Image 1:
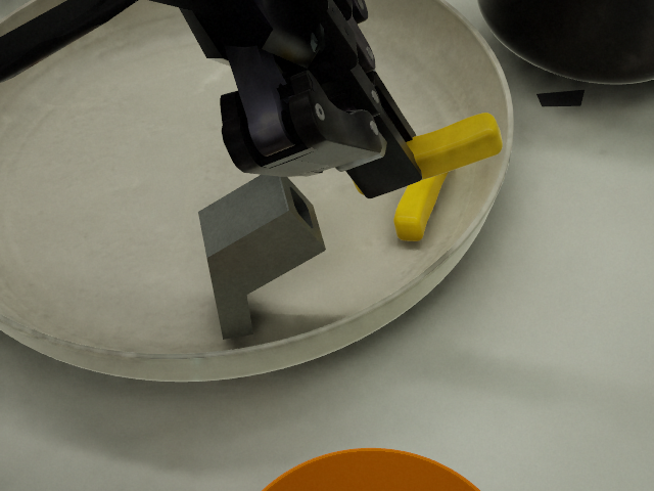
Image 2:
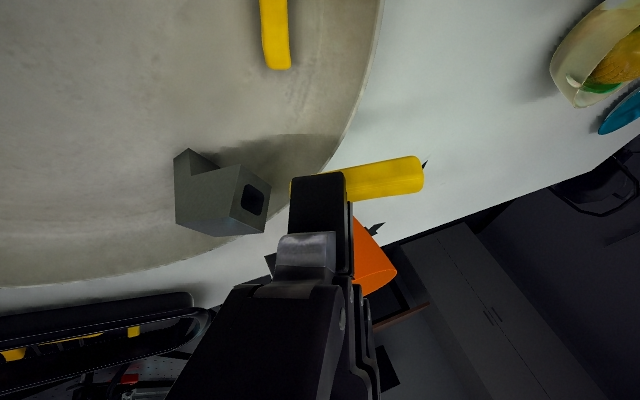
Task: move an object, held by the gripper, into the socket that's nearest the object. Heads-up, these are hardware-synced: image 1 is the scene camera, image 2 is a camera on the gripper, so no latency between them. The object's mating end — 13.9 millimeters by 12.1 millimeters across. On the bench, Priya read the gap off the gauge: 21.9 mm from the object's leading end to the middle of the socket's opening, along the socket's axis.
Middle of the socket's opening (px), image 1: x=301, y=207
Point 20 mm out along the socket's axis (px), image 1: x=348, y=180
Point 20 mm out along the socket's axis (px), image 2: x=288, y=194
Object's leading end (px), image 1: x=353, y=177
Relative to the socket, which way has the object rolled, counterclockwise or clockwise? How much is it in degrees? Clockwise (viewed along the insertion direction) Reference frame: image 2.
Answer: 0°
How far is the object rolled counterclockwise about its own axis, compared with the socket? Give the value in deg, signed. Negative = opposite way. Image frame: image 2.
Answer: 0
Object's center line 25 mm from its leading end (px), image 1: x=419, y=156
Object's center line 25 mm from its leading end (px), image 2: x=348, y=185
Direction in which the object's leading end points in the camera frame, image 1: [-0.92, 0.28, 0.28]
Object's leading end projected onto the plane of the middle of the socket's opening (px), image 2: x=253, y=201
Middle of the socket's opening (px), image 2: x=253, y=200
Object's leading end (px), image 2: x=292, y=195
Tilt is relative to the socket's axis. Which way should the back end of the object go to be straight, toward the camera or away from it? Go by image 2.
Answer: Toward the camera, by 12°.
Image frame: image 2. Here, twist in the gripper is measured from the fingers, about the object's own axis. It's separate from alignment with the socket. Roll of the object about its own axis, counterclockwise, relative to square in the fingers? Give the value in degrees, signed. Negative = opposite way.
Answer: -1
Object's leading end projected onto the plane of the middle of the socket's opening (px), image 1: x=301, y=207
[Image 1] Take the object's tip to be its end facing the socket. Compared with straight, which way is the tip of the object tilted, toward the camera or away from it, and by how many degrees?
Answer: Away from the camera, 3°
